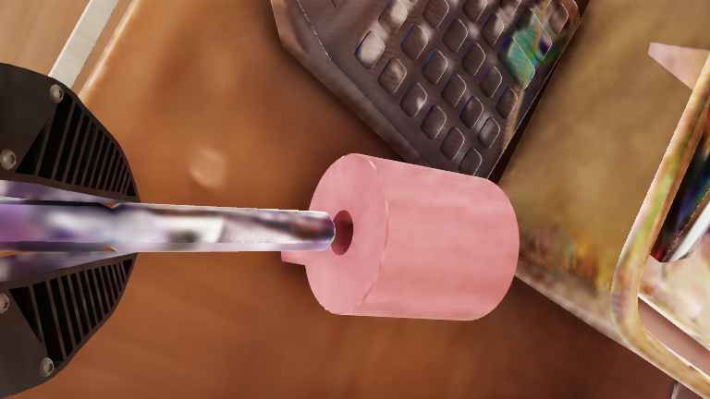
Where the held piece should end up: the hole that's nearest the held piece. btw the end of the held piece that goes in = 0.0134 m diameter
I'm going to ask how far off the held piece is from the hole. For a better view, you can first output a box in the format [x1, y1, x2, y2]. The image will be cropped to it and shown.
[180, 100, 420, 340]
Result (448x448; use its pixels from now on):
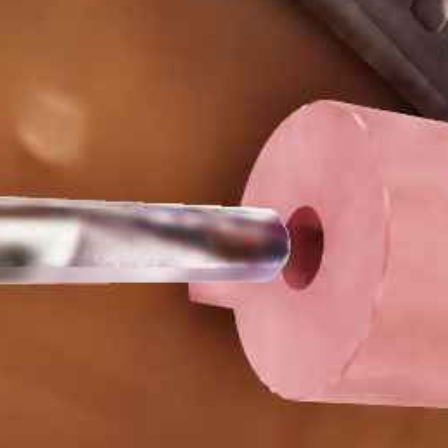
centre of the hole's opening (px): (301, 248)
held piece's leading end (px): (278, 245)
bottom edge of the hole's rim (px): (296, 290)
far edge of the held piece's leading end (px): (263, 243)
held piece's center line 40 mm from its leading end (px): (65, 241)
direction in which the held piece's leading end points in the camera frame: [0.84, 0.04, 0.53]
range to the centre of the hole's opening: 23.4 cm
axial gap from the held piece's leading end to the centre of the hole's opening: 0.69 cm
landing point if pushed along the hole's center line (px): (311, 249)
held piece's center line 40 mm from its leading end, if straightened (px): (65, 219)
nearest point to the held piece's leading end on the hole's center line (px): (268, 244)
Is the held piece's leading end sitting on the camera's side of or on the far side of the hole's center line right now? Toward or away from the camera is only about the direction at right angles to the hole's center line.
camera's side
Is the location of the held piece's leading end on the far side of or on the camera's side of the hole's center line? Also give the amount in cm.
camera's side, 0.38 cm
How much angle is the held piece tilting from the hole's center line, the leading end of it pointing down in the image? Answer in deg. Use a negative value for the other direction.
-5.1
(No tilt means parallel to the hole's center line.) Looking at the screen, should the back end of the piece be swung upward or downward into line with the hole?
upward
